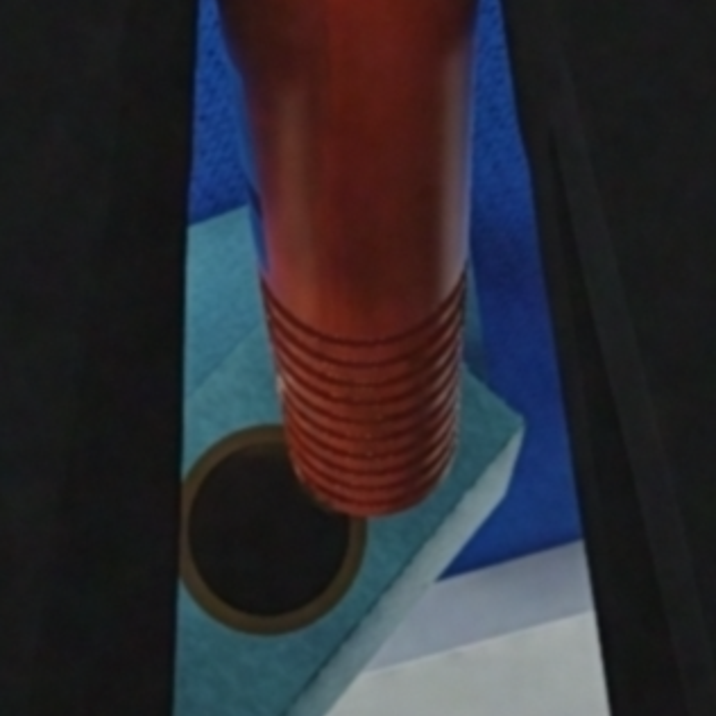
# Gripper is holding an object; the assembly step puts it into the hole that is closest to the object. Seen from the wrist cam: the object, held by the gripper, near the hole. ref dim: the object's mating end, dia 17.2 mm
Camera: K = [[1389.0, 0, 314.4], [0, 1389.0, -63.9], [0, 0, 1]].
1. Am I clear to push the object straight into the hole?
No. Swing the object's tail end 11 deg down in the image, pivoting on its leading end. Shift the object 11.8 mm left and 5.0 mm down in the image. Then guide it straight in.
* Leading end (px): (371, 434)
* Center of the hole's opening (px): (268, 525)
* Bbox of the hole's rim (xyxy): [188, 441, 349, 615]
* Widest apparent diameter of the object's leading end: 170 px
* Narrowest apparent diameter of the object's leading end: 164 px
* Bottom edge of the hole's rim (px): (267, 615)
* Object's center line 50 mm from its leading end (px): (356, 141)
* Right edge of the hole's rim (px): (349, 525)
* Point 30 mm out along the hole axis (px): (242, 466)
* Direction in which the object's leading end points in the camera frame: [0.05, 0.69, 0.72]
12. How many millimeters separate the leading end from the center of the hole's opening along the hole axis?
Hard to tell when looking along the axis: probably 8 to 25 mm. A look from the side would settle it.
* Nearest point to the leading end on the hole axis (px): (252, 489)
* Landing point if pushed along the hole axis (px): (375, 476)
